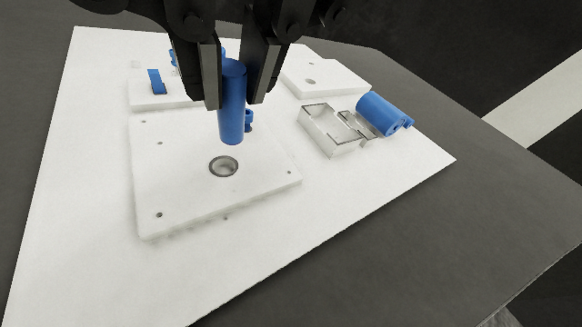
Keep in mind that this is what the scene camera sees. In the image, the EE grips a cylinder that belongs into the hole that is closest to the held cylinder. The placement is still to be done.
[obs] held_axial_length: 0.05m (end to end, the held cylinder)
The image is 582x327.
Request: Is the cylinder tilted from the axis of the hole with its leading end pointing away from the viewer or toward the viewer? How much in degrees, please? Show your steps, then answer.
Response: If it were straight, the cylinder would be seen about 48° from end-on
It's seen about 40° from end-on
Its rear end leans 48 - 40 = 8° toward the viewer, so its leading end points away from the viewer
So: Away, 8°
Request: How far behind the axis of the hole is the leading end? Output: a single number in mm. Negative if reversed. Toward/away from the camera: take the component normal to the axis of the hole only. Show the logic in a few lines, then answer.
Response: Leading end at (231, 136), hole at (224, 165)
Gap along the axis ≈ 25.5 mm
Pushed straight in, it lands at (232, 160)
Its miss has a component of 4.7 px away from the viewer
Scale that way ≈ 0.97 px/mm
Offset = 4.7 / 0.97 = 4.8 mm
So: 4.8
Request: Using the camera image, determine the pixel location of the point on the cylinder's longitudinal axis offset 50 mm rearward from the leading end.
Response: (230, 67)
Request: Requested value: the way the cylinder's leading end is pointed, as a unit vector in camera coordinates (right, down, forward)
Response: [-0.26, 0.53, 0.81]
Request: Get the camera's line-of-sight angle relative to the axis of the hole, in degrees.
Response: 39°
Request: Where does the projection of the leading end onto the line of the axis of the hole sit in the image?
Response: (222, 141)
